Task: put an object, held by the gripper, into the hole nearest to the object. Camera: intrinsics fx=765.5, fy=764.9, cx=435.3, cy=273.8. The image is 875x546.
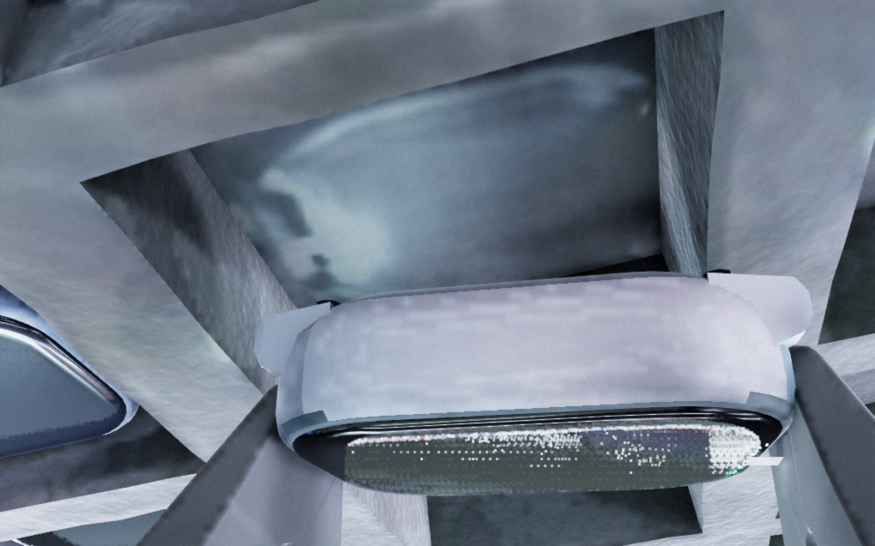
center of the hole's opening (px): [455, 294]
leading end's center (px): [525, 329]
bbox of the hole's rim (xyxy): [70, 4, 726, 449]
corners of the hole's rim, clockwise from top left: [70, 175], [726, 4], [704, 370], [310, 449]
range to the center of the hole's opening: 8.8 cm
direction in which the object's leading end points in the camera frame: [0.00, -0.91, 0.41]
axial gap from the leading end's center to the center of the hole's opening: 8.6 mm
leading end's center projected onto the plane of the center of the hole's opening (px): [513, 266]
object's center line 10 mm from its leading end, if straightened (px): [543, 415]
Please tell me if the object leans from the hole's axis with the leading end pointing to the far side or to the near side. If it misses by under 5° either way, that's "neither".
near side
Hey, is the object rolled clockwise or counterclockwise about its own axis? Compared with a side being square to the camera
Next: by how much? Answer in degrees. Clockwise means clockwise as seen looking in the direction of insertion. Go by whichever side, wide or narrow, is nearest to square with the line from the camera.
counterclockwise, 3.6°
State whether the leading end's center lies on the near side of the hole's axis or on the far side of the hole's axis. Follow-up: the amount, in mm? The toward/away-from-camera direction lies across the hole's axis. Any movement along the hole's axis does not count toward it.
near side, 3.3 mm
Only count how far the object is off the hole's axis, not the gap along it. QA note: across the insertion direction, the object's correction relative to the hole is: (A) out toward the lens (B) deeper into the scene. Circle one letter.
B
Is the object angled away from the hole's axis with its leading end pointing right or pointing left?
right
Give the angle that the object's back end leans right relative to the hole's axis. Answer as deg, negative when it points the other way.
-6.9
